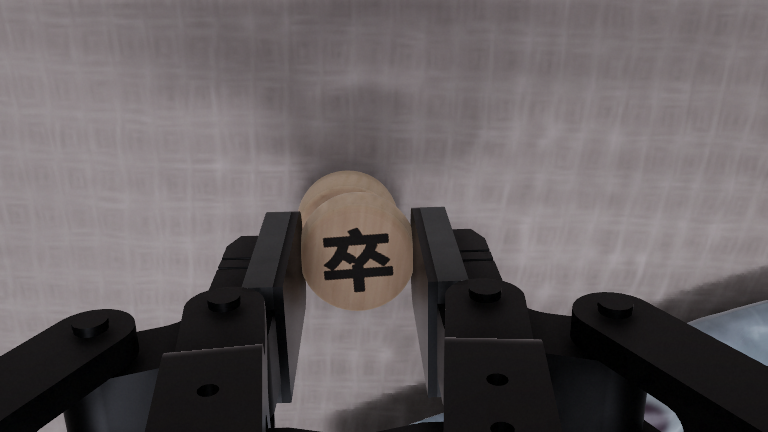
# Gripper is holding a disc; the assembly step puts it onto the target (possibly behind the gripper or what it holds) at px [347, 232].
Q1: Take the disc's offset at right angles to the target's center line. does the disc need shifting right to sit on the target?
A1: no

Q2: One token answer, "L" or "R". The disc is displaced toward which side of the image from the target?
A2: R

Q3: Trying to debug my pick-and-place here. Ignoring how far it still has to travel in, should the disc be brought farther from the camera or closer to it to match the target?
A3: Farther

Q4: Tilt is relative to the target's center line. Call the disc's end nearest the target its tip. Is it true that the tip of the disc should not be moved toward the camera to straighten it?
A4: No

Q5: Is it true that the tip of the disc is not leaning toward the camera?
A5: Yes

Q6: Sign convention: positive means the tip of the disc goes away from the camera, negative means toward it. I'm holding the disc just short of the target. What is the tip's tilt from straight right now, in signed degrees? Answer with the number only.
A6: 10
